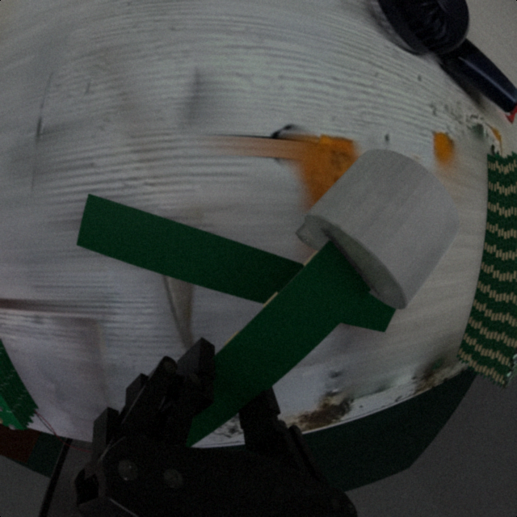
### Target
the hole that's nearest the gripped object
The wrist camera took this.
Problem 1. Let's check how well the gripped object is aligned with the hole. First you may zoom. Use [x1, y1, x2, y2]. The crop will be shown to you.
[170, 160, 430, 420]
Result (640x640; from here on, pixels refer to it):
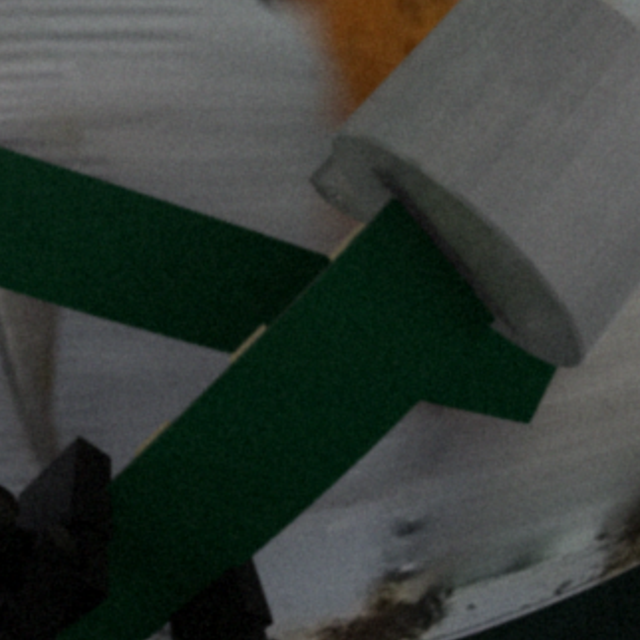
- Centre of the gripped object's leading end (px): [446, 259]
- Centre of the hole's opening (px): [451, 256]
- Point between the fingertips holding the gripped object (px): [139, 534]
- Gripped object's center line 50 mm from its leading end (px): [232, 475]
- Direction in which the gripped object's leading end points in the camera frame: [0.69, -0.72, -0.04]
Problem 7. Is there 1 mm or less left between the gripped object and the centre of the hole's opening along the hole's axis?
Yes
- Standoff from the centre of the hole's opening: 0.4 mm
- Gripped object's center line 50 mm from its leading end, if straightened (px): [233, 478]
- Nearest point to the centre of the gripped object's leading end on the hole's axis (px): [449, 258]
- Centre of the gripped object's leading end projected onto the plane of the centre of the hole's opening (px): [448, 257]
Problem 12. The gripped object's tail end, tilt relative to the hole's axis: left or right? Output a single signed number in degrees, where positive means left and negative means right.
+0.5
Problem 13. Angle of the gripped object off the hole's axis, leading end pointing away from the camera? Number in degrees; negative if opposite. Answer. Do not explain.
-0.8
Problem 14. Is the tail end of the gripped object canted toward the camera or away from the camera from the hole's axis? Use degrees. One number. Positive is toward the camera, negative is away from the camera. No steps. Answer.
-0.8
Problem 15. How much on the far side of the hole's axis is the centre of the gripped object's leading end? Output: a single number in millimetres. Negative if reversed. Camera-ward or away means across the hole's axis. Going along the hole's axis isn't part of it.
+2.3
